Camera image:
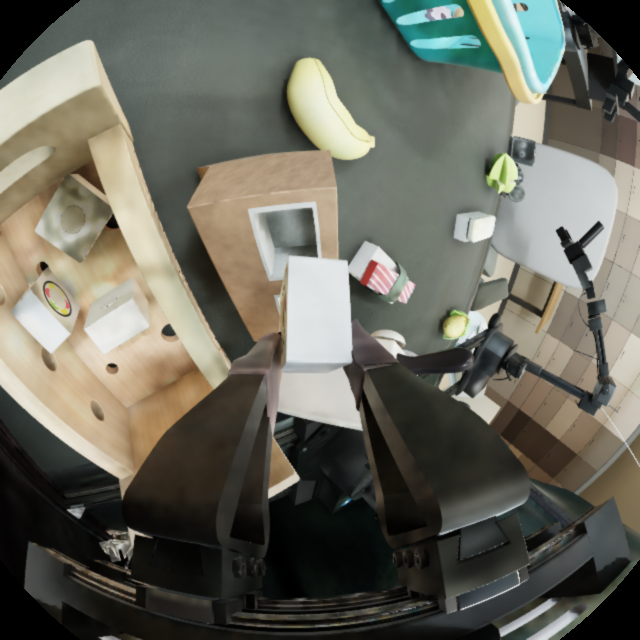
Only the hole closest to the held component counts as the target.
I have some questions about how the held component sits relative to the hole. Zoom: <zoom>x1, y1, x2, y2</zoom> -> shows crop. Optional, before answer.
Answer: <zoom>180, 90, 430, 340</zoom>
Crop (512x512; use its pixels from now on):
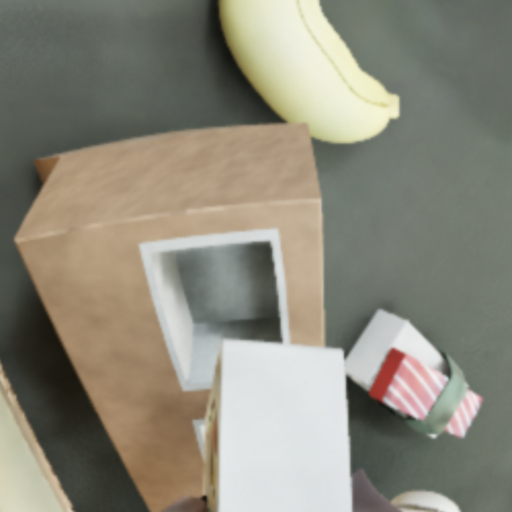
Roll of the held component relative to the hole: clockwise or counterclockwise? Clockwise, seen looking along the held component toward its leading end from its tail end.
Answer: Clockwise
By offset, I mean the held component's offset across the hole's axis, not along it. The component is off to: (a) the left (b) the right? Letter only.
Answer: b
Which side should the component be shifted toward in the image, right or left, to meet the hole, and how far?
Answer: Left, 9.1 mm
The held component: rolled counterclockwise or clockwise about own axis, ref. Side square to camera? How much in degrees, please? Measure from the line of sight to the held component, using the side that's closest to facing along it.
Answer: Clockwise, 10°
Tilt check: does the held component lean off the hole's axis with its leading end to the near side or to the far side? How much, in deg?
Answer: Near side, 16°
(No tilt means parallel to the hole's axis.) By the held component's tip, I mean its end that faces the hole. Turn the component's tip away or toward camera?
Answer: away
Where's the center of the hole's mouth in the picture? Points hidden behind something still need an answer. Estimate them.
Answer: [223, 320]
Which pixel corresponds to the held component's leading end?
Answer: [265, 384]
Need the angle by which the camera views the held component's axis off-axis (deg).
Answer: 65°
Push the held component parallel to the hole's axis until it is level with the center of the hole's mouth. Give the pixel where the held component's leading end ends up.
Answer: [264, 319]
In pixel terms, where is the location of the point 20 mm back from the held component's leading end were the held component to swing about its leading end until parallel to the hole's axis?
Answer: [267, 468]
